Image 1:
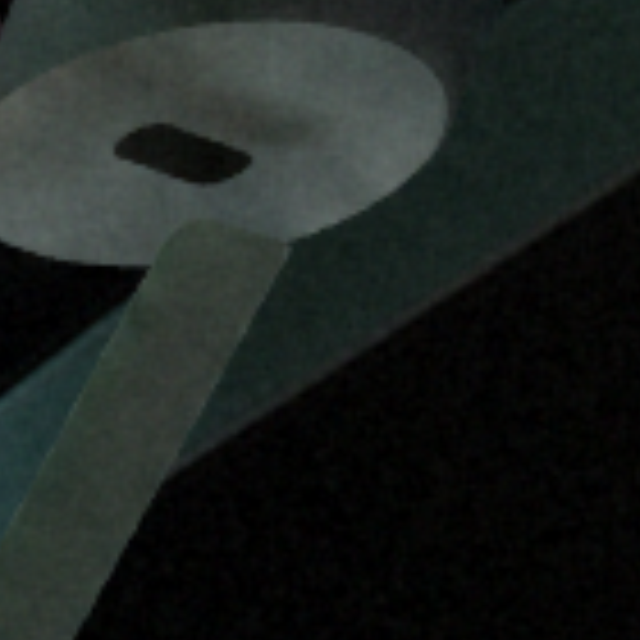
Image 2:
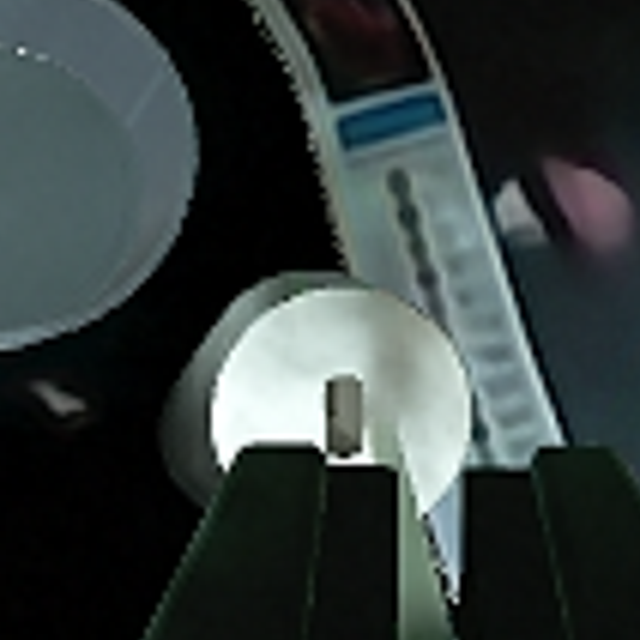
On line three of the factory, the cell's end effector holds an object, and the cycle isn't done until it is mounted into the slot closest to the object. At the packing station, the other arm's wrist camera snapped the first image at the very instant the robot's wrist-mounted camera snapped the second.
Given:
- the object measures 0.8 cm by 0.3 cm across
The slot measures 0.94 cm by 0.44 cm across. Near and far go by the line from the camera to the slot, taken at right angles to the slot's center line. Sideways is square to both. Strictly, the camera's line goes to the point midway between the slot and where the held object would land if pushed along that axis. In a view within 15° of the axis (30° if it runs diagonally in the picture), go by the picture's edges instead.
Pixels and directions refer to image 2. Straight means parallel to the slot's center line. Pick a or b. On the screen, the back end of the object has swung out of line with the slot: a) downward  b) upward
b
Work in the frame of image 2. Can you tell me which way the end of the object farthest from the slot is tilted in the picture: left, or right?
Left
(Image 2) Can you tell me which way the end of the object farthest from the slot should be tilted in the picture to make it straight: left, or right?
Right
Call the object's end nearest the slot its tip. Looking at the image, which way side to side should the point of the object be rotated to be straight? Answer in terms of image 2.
Left
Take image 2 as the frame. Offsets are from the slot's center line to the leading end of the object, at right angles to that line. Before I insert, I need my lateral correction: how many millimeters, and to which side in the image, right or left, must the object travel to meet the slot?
3.9 mm, left
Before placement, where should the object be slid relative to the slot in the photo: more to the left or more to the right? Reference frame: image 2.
It should be slid more to the left.
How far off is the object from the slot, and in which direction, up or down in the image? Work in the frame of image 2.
3.3 mm down
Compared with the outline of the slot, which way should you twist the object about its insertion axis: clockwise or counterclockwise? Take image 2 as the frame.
Twist it clockwise.
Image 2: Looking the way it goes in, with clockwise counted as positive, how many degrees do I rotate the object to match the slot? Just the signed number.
+10
